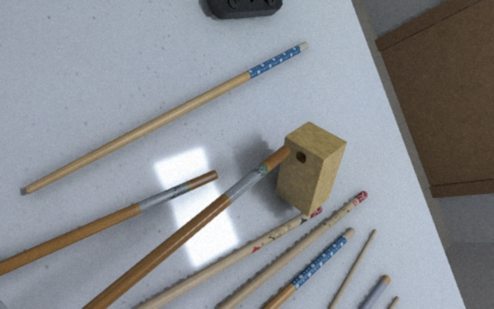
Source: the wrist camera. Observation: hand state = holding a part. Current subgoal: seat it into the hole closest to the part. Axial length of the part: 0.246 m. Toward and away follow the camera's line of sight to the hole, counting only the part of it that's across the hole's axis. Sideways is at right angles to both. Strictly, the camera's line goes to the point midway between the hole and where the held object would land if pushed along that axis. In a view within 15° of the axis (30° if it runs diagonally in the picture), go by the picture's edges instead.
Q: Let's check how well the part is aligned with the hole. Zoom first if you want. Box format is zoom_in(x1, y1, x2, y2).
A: zoom_in(230, 100, 330, 200)
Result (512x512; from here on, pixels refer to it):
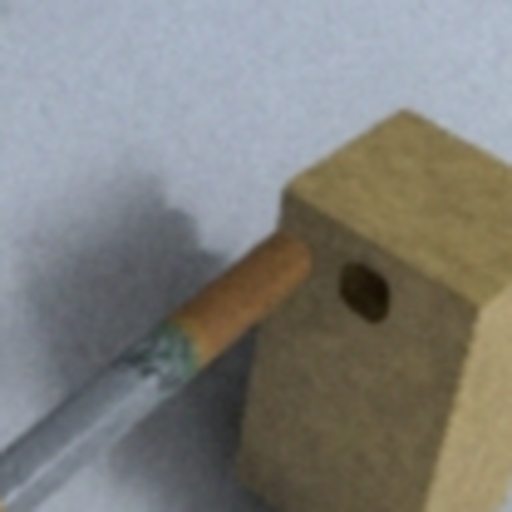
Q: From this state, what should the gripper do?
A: Tilt the part's rear end 4° up in the image, pivoting on its leading end. Move the part 9.3 mm down in the image. Then push it straight in.
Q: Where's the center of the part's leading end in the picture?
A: (291, 253)
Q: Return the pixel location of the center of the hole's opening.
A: (364, 292)
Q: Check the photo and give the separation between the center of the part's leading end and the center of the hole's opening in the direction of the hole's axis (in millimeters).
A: 6.7 mm
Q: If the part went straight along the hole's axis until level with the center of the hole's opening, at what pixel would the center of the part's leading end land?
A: (324, 231)
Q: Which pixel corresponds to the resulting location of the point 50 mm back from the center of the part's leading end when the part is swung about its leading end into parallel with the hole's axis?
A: (2, 448)
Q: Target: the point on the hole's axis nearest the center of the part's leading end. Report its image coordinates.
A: (332, 315)
